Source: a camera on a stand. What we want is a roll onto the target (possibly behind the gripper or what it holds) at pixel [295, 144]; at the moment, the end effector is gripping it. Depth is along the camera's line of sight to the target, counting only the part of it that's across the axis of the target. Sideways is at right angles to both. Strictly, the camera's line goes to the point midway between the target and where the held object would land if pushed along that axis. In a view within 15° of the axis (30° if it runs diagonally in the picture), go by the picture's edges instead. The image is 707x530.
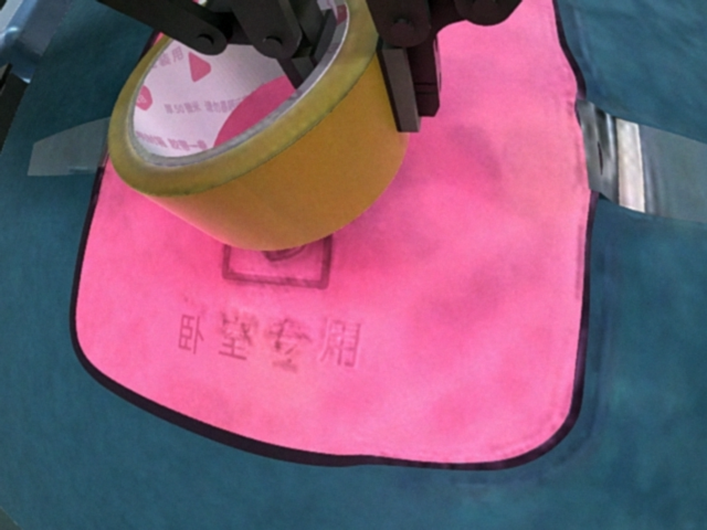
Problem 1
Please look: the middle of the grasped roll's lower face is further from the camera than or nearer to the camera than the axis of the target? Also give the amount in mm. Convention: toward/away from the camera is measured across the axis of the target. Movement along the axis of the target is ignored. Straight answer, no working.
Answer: Nearer, 13 mm

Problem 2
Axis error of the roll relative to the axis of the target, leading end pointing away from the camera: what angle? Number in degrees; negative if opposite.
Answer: -8

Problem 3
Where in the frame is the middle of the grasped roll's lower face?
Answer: (283, 138)

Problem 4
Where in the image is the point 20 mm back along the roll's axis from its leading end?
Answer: (261, 109)

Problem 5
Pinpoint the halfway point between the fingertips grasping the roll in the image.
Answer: (376, 97)

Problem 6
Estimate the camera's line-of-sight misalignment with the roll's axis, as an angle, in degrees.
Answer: 44°

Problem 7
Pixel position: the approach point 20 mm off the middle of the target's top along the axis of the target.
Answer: (281, 125)

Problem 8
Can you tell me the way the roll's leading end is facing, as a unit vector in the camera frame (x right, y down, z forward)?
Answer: [0.27, 0.26, 0.93]

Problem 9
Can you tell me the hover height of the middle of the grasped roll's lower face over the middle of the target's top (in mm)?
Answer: 30 mm

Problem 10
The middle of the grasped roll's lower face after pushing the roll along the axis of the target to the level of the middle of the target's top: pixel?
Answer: (305, 166)
